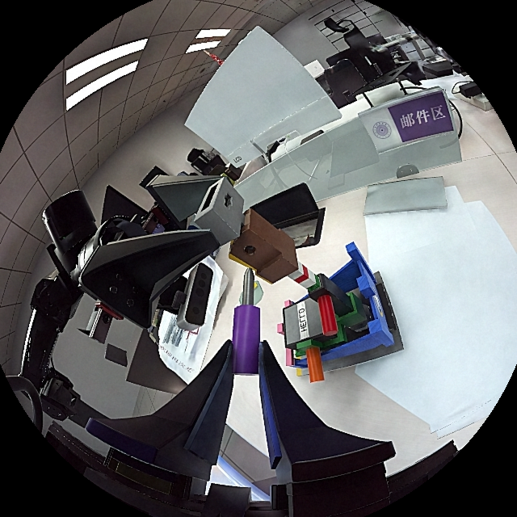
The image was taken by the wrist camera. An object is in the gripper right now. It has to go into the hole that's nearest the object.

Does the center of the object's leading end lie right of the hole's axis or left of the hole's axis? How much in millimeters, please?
0.5 mm right
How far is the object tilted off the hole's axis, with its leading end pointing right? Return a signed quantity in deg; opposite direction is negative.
-0.1
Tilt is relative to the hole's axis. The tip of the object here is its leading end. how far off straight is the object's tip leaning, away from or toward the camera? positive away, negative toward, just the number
-3.5°
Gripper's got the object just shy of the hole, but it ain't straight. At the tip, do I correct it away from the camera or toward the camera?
Away
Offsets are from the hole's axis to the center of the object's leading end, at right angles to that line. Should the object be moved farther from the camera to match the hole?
No
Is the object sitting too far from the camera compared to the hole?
Yes
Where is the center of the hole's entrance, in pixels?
(249, 250)
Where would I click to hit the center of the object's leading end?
(249, 268)
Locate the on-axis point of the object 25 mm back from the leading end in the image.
(247, 302)
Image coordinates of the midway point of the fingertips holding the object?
(247, 347)
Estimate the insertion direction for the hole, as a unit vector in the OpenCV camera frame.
[0.01, -0.74, 0.67]
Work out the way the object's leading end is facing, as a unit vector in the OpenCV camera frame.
[0.01, -0.78, 0.63]
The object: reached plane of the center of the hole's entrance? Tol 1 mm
no
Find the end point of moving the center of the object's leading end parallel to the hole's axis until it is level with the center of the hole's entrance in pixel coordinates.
(250, 256)
